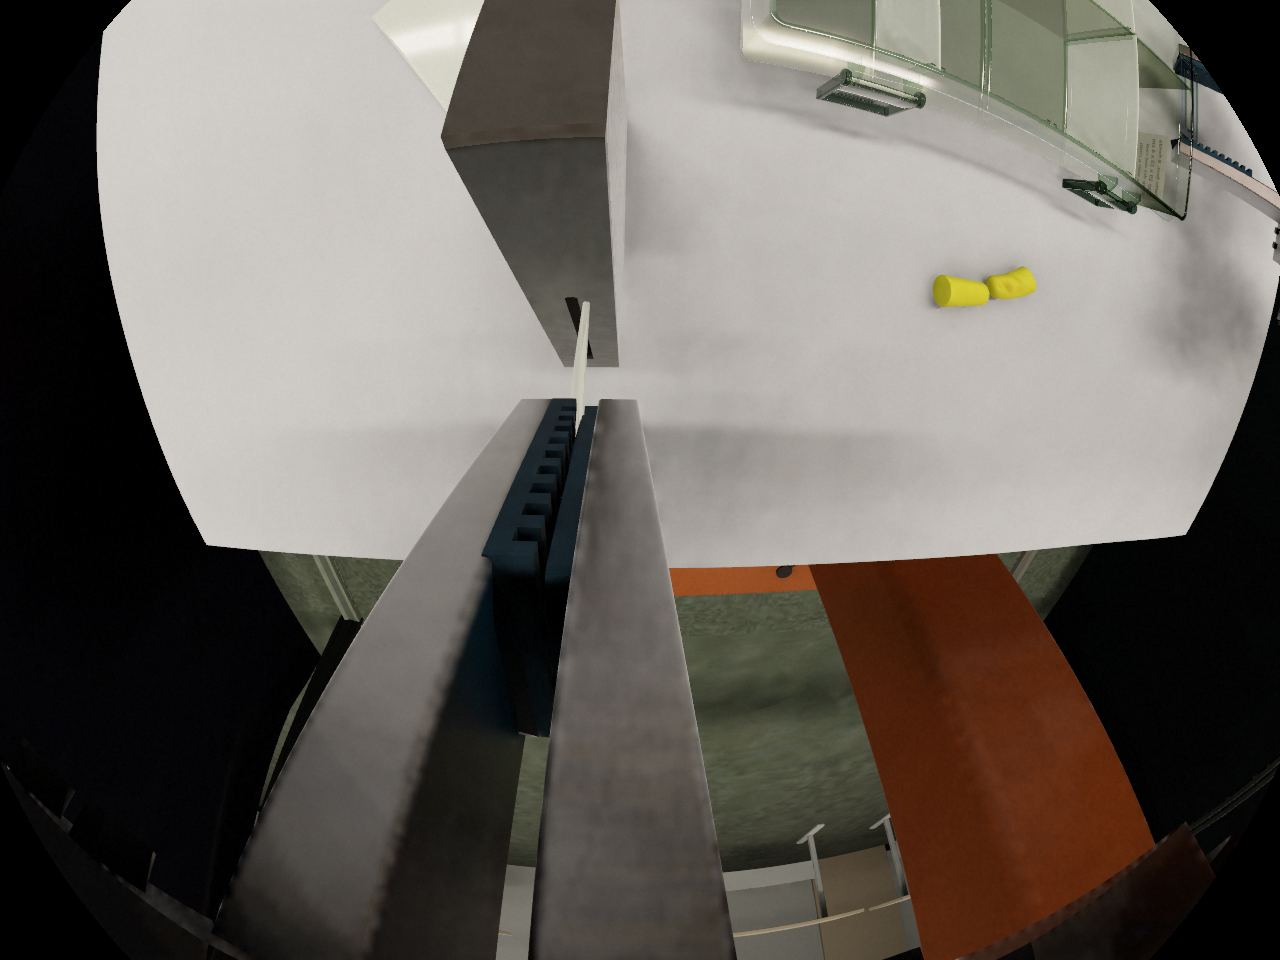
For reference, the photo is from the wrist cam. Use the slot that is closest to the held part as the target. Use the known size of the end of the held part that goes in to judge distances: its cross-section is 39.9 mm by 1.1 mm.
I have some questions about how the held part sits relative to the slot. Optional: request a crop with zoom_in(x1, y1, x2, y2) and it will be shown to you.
zoom_in(520, 200, 730, 410)
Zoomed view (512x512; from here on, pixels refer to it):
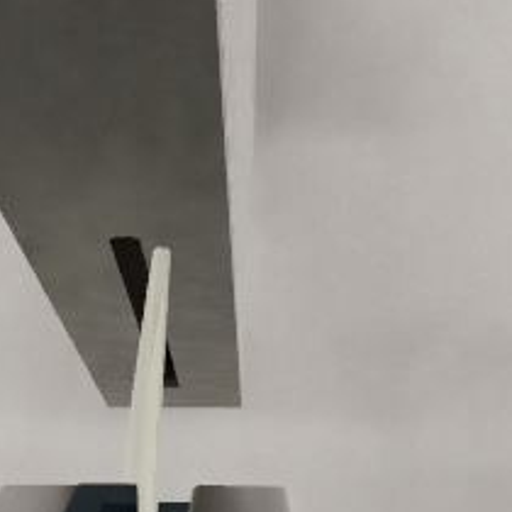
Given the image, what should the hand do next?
Tilt the held part's tail end 9 degrees to the far side, pivoting on its leading end. Twist it 9 degrees counterclockwise, as seen from its tail end. Move the held part 0.1 cm right and 0.4 cm to the far side. Then slide it straight in.
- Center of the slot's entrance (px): (151, 327)
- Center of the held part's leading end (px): (141, 372)
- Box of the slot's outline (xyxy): [108, 236, 179, 387]
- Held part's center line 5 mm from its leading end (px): (138, 432)
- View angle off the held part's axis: 66 degrees
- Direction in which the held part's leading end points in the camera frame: [0.01, -0.99, 0.15]
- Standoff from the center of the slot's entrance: 0.5 cm
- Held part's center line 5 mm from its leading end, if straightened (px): (139, 435)
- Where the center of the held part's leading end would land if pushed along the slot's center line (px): (144, 310)
